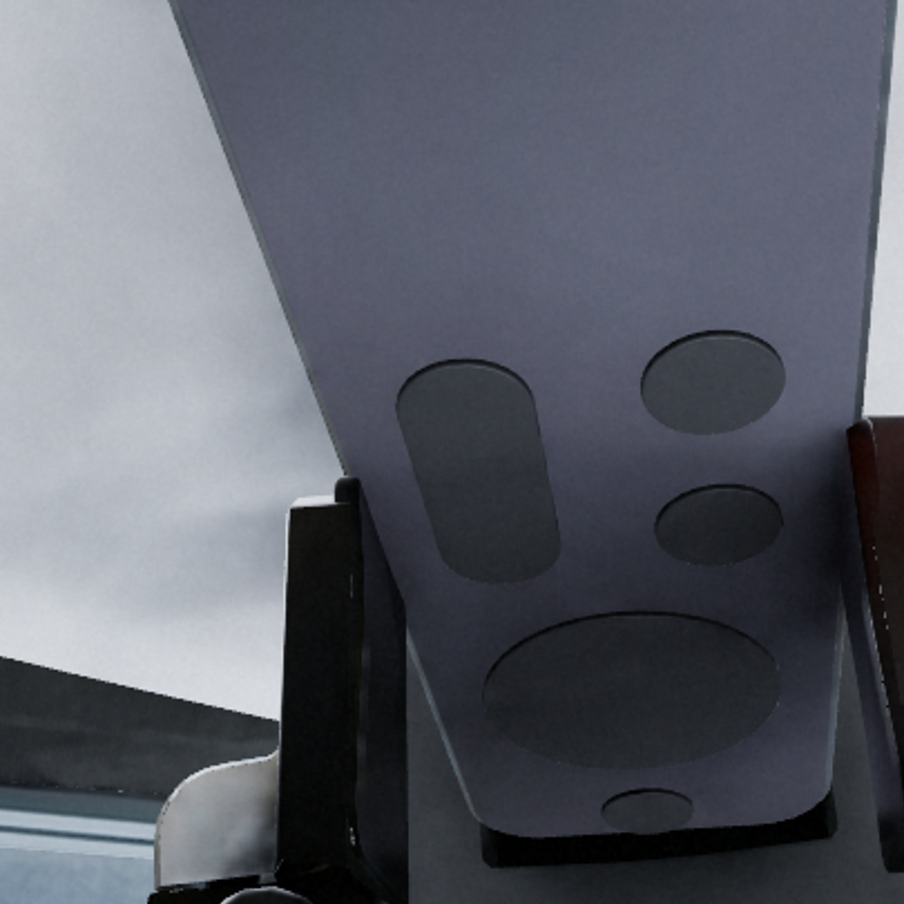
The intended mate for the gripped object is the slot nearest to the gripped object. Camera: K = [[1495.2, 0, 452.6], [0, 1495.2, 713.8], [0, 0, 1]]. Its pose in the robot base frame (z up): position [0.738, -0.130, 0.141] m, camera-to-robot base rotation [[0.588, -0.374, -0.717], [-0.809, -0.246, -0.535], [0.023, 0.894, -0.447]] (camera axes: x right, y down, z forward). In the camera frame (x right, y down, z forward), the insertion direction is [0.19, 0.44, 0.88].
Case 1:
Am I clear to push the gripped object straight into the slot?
Not yet. Swing the gripped object's back end 4 deg toward the viewer, pivoting on its leading end. Move the gripped object 0.7 mm toward the viewer. Then slide it straight in.
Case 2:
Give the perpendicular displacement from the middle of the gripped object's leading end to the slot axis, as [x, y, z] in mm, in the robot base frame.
[0.2, -0.2, 0.7]
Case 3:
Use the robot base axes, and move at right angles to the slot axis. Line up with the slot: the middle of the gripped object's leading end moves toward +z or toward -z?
+z
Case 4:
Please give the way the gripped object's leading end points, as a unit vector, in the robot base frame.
[-0.69, -0.72, 0.07]
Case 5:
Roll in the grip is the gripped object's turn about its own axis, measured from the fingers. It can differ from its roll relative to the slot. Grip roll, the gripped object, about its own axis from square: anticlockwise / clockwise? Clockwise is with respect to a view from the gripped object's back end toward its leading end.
Clockwise
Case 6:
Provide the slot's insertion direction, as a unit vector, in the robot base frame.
[-0.69, -0.73, 0.00]
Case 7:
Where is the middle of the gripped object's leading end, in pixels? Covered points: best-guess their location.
(650, 808)
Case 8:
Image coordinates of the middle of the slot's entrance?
(654, 823)
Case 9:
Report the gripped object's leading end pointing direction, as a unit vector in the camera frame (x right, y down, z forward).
[0.18, 0.50, 0.85]
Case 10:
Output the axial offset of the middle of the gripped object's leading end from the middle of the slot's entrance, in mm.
3.9 mm
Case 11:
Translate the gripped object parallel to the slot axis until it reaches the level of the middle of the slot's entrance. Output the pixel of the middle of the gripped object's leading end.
(652, 819)
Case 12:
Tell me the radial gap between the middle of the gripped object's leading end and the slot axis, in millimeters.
0.7 mm
